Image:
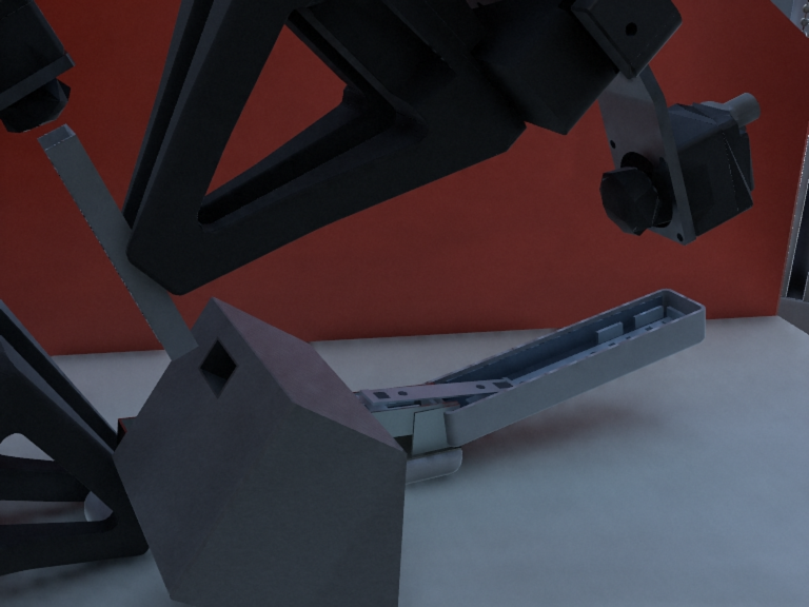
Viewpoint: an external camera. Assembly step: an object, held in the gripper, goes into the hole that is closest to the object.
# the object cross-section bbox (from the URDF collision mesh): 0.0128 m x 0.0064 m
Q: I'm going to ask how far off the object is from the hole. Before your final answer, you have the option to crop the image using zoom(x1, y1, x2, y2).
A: zoom(60, 90, 450, 480)
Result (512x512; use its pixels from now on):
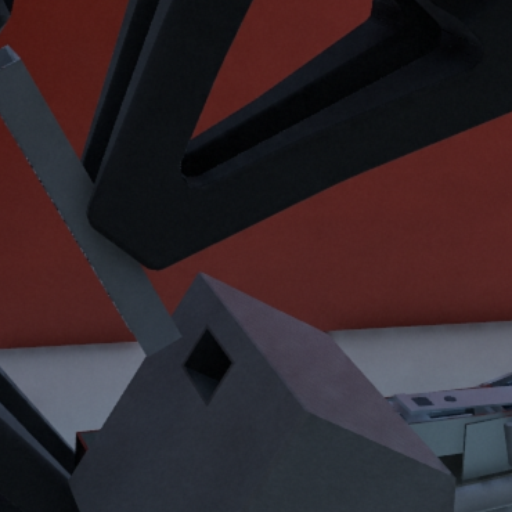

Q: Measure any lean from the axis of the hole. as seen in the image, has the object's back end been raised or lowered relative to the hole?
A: it's been raised.

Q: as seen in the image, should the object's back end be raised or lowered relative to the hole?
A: it should be lowered.

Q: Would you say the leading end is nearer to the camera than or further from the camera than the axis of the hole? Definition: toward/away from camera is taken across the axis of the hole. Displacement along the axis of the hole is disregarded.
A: Nearer
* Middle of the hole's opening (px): (207, 364)
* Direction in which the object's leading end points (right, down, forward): [0.36, 0.80, 0.47]
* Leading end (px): (155, 333)
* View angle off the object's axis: 66°
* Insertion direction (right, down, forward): [0.72, 0.40, 0.57]
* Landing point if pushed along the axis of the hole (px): (215, 360)

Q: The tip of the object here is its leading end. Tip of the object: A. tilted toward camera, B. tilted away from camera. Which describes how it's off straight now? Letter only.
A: B

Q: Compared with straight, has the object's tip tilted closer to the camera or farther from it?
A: Farther from the camera.
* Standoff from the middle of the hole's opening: 12.1 mm
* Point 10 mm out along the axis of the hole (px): (158, 342)

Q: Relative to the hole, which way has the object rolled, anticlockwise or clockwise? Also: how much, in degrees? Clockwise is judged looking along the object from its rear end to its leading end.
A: 2° anticlockwise
